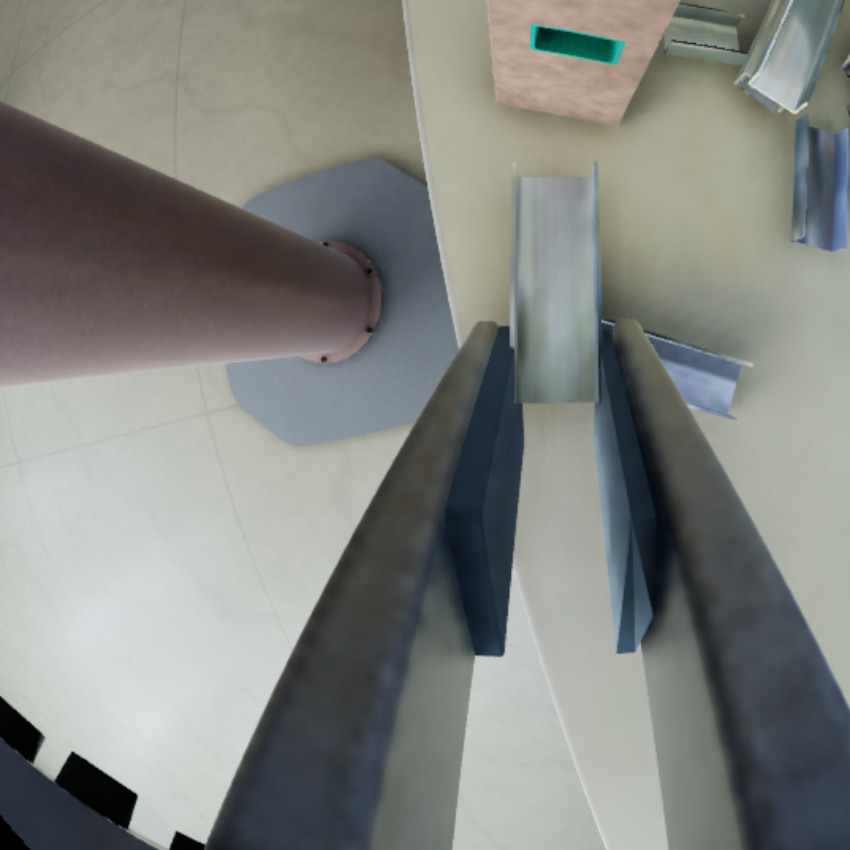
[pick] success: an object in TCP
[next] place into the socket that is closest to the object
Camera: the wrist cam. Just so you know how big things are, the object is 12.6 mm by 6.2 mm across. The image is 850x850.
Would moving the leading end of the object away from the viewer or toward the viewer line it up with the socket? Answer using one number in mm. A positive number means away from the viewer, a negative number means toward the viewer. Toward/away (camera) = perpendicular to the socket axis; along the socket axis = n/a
+0.3
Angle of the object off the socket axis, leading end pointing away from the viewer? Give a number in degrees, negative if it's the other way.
+7
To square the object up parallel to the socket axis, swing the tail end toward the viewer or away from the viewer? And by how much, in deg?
away, 7°
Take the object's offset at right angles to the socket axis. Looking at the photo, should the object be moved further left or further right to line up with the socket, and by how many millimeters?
Further left, 0.7 mm
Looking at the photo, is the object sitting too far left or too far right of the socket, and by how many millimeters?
Too far right, 0.7 mm
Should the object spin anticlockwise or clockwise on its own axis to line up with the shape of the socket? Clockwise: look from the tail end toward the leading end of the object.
clockwise
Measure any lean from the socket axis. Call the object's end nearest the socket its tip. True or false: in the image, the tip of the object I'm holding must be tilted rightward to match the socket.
True
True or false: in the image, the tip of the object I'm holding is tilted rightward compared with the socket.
False
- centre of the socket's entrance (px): (575, 44)
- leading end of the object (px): (555, 170)
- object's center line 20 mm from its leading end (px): (555, 297)
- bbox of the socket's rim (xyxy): [534, 26, 619, 63]
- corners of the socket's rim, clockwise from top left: (535, 26), (619, 41), (612, 63), (534, 49)
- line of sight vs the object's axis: 65°
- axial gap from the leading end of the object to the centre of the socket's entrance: 23.7 mm
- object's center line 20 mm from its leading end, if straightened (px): (532, 297)
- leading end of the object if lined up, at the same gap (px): (550, 170)
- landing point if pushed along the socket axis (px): (579, 44)
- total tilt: 12°
